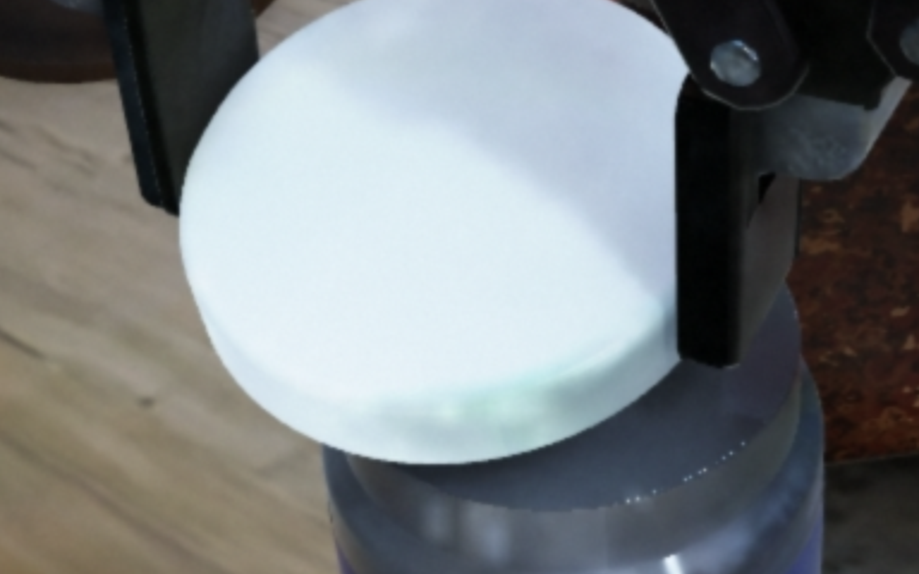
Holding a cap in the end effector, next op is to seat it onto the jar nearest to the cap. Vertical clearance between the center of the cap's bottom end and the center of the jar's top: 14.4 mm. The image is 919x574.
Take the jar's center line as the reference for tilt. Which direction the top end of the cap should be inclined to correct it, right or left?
It should be inclined to the right.
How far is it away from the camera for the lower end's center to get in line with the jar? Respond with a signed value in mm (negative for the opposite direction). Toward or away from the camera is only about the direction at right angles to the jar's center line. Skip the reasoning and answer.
-3
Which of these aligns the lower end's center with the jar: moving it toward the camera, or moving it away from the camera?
toward
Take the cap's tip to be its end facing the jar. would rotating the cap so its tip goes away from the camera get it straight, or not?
no
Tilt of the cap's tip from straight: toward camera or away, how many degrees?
Away, 11°
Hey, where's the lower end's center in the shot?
(461, 232)
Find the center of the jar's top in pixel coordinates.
(561, 332)
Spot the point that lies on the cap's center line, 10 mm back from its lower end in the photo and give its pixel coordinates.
(449, 180)
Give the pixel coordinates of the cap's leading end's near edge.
(479, 464)
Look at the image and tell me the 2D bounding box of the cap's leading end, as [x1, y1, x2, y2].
[198, 30, 737, 466]
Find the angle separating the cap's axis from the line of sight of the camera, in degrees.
39°
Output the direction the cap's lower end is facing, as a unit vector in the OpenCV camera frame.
[0.20, 0.59, 0.78]
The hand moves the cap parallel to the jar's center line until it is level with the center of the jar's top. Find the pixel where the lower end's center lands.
(469, 320)
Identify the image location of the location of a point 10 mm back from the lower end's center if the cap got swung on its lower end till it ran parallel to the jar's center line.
(455, 168)
